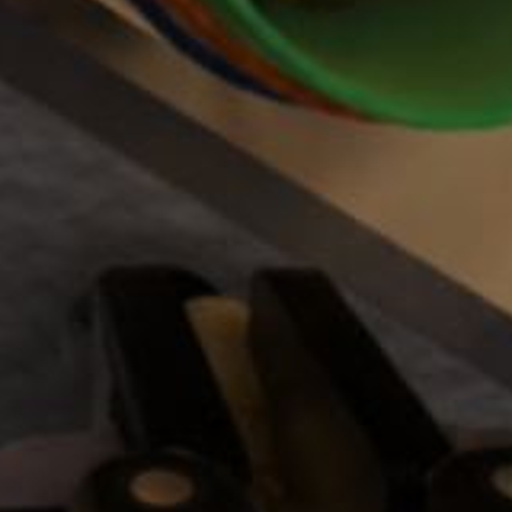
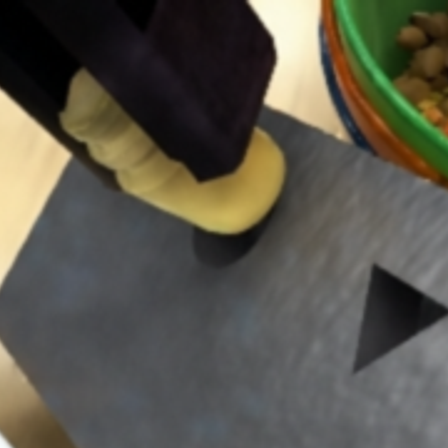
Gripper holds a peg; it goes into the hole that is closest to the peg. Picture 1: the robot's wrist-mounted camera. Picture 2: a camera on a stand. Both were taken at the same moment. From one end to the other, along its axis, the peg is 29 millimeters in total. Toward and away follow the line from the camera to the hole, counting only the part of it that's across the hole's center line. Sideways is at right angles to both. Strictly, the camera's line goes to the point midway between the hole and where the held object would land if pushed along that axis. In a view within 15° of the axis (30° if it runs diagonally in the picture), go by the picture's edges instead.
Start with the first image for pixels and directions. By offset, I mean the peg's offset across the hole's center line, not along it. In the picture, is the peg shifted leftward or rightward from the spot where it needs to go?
It's shifted rightward.
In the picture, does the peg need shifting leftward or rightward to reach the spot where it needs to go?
It needs shifting leftward.
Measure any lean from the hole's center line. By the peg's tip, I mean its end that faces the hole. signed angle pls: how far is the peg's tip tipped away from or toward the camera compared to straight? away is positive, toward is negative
-3°
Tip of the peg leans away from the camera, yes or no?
No
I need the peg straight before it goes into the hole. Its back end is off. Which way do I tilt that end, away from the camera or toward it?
Toward the camera.
